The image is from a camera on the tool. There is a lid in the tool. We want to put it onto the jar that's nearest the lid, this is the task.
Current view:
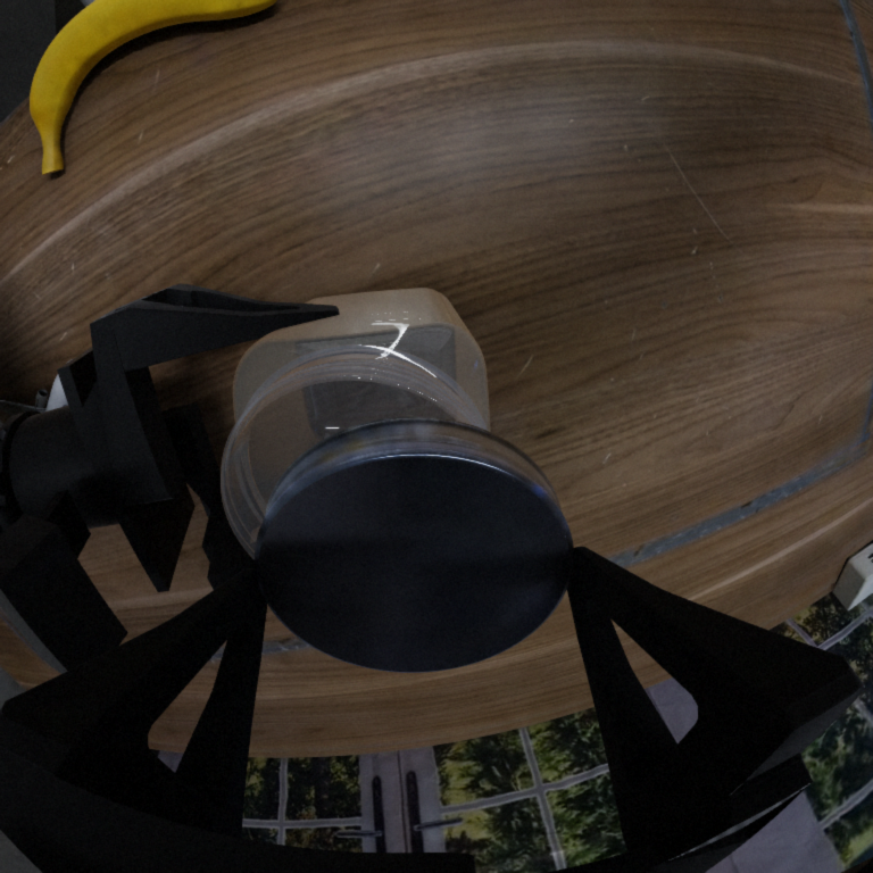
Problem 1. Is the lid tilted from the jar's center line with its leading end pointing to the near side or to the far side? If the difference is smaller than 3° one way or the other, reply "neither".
neither
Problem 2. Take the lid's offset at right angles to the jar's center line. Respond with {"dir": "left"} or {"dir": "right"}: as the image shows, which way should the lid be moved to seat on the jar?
{"dir": "left"}
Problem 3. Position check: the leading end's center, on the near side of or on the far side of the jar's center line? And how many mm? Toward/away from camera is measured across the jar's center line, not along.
12 mm to the far side
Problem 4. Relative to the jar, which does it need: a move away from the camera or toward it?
toward
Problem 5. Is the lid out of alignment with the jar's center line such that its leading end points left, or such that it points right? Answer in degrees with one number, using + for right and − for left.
1
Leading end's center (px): (414, 552)
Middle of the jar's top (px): (356, 512)
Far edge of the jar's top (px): (358, 606)
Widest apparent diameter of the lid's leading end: 296 px
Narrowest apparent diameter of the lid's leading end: 222 px
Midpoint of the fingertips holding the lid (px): (413, 580)
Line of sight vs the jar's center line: 37°
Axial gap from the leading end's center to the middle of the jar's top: 3 mm
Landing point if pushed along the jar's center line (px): (413, 546)
